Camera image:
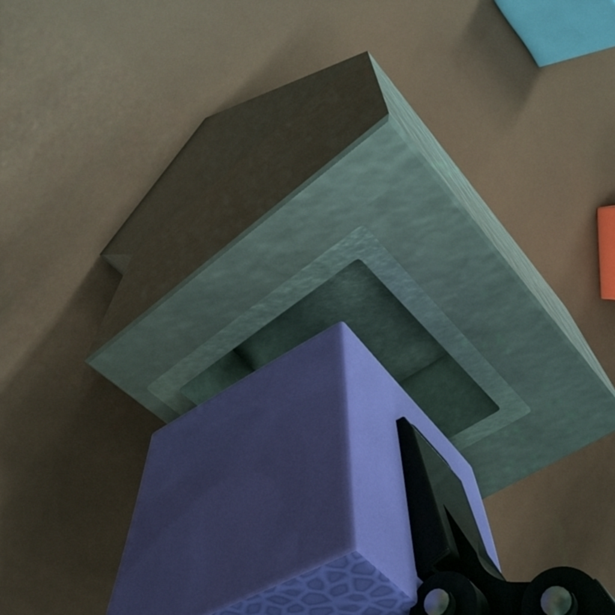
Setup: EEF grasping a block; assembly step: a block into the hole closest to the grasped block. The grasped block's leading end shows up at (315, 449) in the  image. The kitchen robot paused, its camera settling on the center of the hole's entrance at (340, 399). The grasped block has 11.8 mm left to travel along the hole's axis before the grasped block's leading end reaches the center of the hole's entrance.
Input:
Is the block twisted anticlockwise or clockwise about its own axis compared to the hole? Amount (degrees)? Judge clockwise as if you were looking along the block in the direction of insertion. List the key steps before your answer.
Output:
Across its leading end, its midline runs from (228, 495) to (413, 398)
Matched to the hole, that would run from (233, 499) to (408, 393)
So it's rolled about 4° clockwise
So: Clockwise, 4°
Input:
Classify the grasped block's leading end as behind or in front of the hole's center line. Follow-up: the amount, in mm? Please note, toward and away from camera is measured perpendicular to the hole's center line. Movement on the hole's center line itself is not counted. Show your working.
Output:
Leading end at (315, 449), hole at (340, 399)
Gap along the axis ≈ 11.8 mm
Pushed straight in, it lands at (314, 418)
Its miss has a component of 18.6 px away from the viewer
Scale that way ≈ 2.72 px/mm
Offset = 18.6 / 2.72 = 6.8 mm
So: Behind, 6.8 mm
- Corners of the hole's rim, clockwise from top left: (176, 389), (359, 256), (501, 409), (326, 507)
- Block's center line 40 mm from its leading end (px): (316, 589)
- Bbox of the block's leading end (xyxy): [150, 317, 473, 549]
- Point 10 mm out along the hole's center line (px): (342, 425)
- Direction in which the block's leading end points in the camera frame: [0.00, -0.56, 0.83]
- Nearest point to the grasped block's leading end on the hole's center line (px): (342, 430)
